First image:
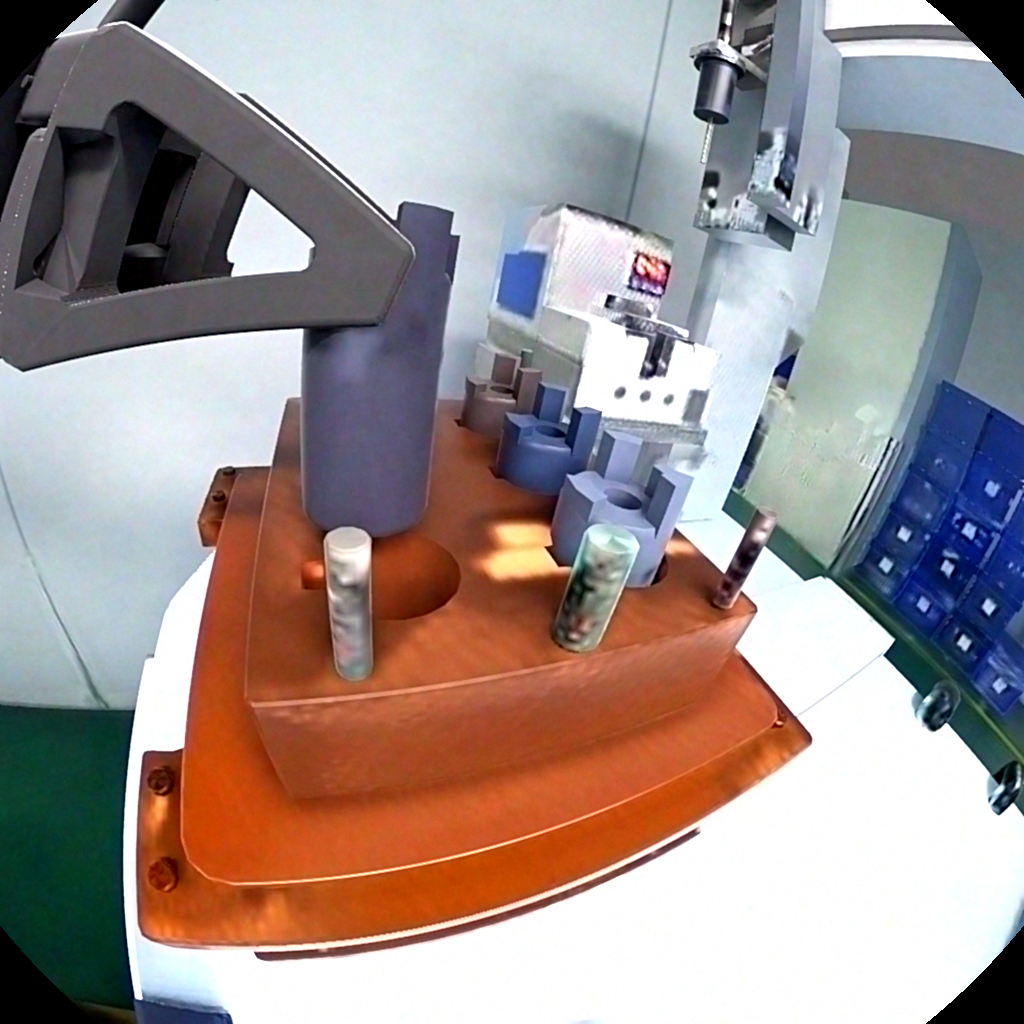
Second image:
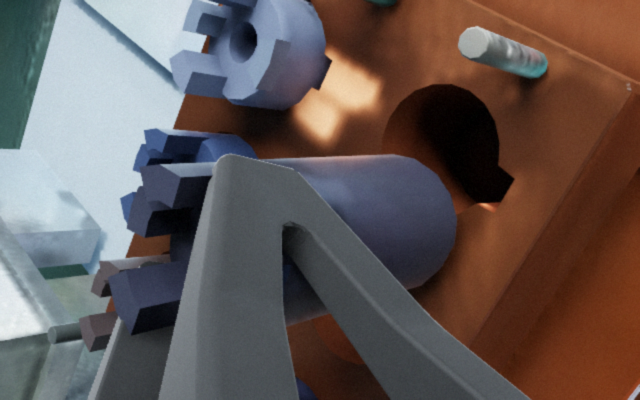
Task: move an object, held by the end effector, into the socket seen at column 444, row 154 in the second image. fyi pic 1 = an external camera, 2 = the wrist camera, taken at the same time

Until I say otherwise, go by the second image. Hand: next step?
Tilt the object's tail end 3° up in the image and 2° toward the camera, pivoting on its leading end. Shift the object 14.8 mm up in the image and 7.4 mm toward the camera. Then slide it straight in.

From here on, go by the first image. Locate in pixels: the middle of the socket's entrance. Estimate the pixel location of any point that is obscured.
(381, 571)

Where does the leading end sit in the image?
(364, 505)

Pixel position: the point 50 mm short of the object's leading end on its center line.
(380, 274)

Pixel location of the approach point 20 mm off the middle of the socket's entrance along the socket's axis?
(383, 485)

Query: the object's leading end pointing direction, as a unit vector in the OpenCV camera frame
[-0.16, 0.88, 0.44]

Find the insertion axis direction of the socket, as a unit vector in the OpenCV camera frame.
[-0.18, 0.85, 0.50]

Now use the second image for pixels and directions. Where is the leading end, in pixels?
(401, 222)

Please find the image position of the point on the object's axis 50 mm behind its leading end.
(222, 252)

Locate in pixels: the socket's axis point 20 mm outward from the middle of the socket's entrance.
(393, 150)

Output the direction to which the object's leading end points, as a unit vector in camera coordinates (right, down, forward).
[0.67, -0.07, 0.74]

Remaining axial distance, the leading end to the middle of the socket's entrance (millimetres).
5.9 mm

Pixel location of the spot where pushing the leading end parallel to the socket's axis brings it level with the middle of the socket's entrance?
(415, 221)

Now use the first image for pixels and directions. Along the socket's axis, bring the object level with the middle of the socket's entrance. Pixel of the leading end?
(364, 527)
